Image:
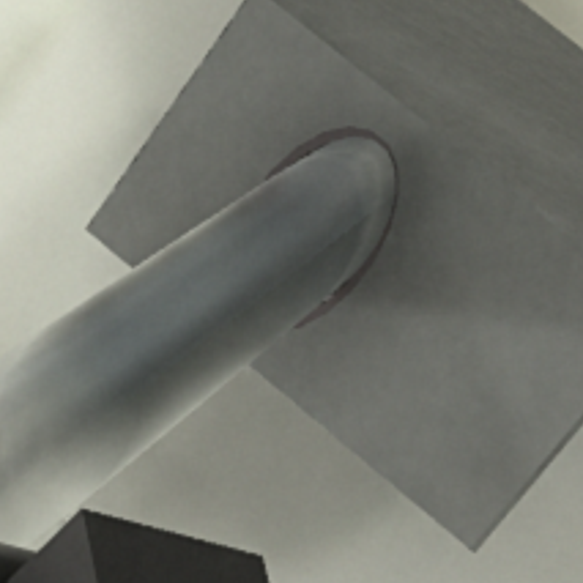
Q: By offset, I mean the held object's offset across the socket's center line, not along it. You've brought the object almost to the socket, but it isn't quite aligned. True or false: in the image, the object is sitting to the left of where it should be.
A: False

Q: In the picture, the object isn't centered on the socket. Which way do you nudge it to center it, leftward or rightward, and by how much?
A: Leftward, 2.6 mm

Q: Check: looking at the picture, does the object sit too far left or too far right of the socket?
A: Too far right

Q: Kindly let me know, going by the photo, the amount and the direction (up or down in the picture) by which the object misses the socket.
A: Up, 2.0 mm

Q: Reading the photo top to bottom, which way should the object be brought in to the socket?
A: Toward the bottom

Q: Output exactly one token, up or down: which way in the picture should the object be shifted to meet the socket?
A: down
